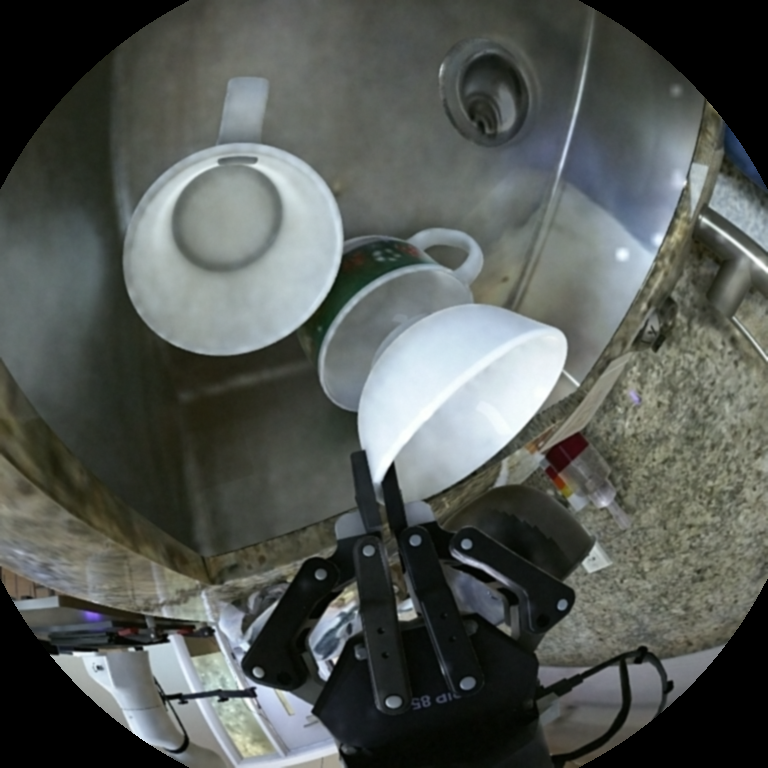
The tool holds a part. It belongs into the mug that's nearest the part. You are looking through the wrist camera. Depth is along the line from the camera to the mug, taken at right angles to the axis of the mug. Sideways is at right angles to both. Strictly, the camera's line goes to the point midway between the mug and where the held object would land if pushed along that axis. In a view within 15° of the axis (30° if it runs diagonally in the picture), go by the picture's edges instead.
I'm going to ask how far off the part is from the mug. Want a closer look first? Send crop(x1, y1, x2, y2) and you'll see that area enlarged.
crop(220, 120, 540, 440)
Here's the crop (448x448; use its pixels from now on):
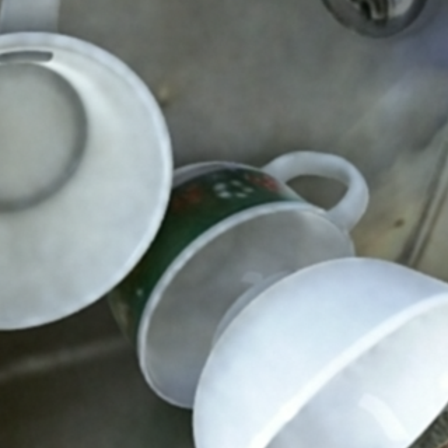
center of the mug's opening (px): (260, 321)
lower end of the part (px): (273, 329)
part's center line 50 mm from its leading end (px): (344, 410)
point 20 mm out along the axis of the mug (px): (284, 348)
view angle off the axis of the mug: 53°
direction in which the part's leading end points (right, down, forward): [-0.49, -0.65, 0.58]
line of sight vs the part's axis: 54°
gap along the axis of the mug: 1.24 cm
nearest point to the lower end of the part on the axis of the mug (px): (275, 338)
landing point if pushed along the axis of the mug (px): (258, 313)
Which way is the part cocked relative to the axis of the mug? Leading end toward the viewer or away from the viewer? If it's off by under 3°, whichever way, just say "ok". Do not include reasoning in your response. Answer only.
ok
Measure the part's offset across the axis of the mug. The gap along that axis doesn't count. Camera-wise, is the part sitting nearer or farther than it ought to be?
nearer
